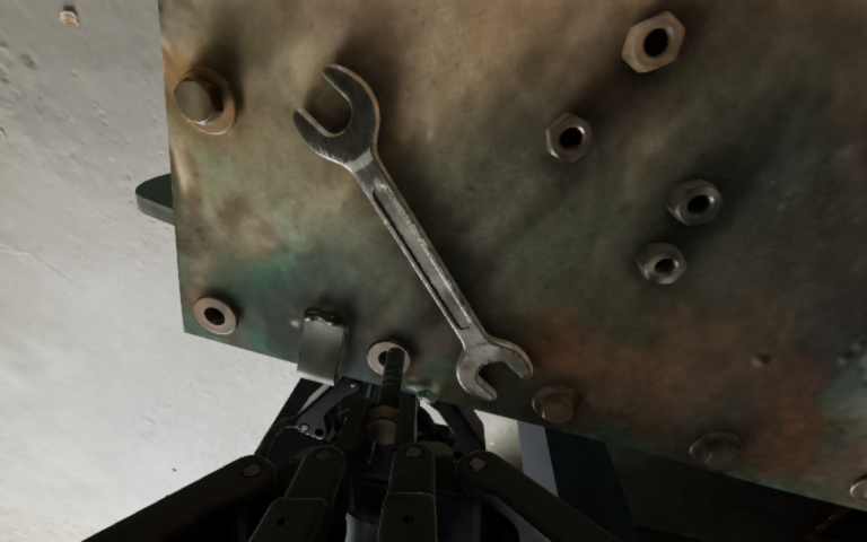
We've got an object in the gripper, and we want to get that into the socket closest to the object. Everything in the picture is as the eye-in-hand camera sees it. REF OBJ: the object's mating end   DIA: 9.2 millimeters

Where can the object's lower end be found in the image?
(396, 353)
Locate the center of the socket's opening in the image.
(388, 359)
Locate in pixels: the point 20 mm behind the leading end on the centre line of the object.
(391, 382)
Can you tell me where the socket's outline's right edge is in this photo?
(399, 362)
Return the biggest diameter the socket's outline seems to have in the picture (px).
22
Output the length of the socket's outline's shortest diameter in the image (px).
17
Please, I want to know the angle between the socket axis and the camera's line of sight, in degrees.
42
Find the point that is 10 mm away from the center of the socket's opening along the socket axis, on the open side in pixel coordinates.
(384, 372)
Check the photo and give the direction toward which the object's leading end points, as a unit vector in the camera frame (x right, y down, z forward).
[0.02, -0.46, 0.89]
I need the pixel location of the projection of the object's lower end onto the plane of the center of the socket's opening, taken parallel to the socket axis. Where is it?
(397, 350)
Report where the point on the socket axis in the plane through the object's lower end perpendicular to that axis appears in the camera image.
(387, 363)
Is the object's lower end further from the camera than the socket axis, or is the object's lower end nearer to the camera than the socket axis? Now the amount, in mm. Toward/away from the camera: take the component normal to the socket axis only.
7.7 mm nearer
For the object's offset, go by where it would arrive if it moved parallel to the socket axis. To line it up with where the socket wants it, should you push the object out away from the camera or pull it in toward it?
Push out
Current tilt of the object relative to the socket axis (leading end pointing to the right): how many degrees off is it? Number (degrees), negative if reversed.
-5
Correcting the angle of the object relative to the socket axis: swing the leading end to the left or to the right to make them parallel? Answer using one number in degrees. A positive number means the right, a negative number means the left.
5
